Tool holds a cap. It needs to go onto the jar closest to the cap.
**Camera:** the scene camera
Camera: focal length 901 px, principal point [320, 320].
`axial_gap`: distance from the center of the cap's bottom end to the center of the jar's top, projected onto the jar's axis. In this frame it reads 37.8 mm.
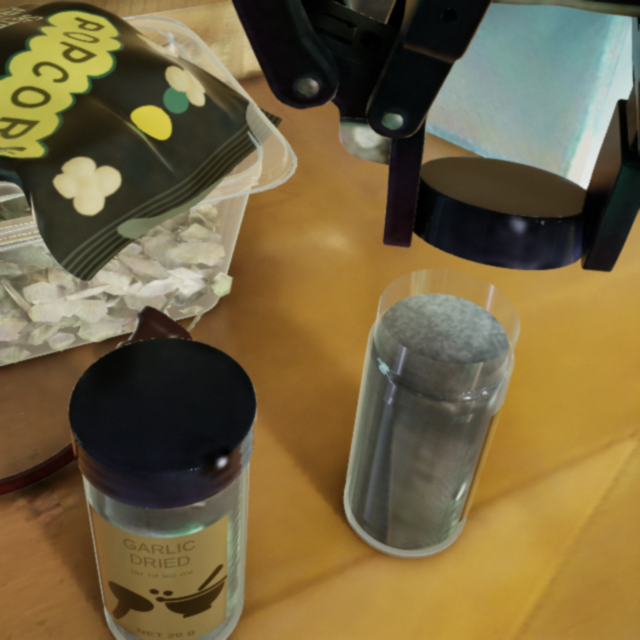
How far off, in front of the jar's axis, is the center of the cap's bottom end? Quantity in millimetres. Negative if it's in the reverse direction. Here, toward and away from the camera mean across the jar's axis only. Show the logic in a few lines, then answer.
Bottom at [494, 233], jar at [444, 335]
Gap along the axis ≈ 37.8 mm
Pushed straight on, it lands at [466, 341]
Its miss has a component of 0.1 px toward the viewer
Scale that way ≈ 2.37 px/mm
Offset = 0.1 / 2.37 = 0.0 mm
Answer: 0.0
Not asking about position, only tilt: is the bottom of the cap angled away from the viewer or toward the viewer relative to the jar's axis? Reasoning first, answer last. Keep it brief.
If it were straight, the cap would be seen about 55° from end-on
It's seen about 70° from end-on
Its upper end leans 70 - 55 = 15° away from the viewer, so its bottom points toward the viewer
Answer: Toward
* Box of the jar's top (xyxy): [379, 293, 508, 383]
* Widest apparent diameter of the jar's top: 130 px
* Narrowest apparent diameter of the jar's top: 86 px
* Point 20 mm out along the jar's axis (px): [456, 281]
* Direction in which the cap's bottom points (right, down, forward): [-0.12, 0.88, 0.46]
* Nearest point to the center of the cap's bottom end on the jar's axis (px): [469, 227]
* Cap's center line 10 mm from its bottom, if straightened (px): [502, 200]
